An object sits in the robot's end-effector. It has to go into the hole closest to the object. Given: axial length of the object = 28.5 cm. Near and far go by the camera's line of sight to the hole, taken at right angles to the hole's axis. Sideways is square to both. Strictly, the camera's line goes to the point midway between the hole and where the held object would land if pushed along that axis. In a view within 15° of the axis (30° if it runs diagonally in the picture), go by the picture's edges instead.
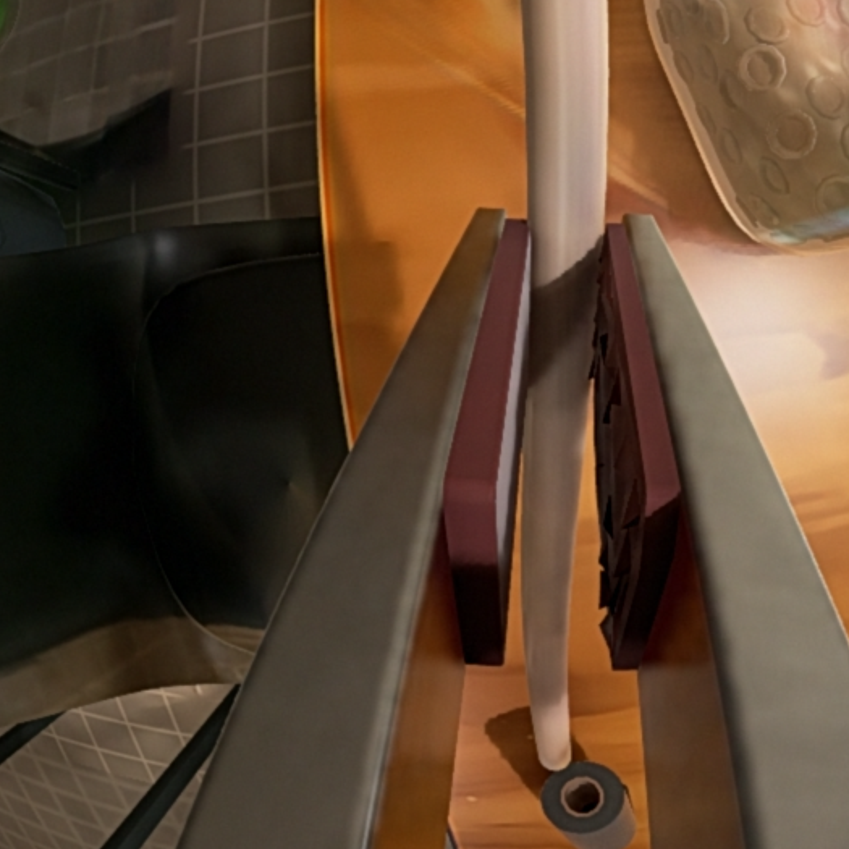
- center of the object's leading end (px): [555, 756]
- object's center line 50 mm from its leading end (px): [548, 689]
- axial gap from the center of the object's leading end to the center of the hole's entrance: 30.9 mm
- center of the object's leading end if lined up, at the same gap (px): [566, 772]
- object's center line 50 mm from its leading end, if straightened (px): [516, 690]
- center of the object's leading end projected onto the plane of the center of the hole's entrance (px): [571, 783]
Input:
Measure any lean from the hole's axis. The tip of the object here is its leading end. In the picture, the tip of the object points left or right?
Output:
left
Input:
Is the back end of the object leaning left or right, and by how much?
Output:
Right, 7°
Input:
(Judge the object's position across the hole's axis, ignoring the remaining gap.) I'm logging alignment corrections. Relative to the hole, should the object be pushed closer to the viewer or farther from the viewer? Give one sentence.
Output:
It should be pushed closer to the viewer.
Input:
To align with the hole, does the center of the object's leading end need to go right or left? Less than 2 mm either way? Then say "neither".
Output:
neither
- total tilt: 8°
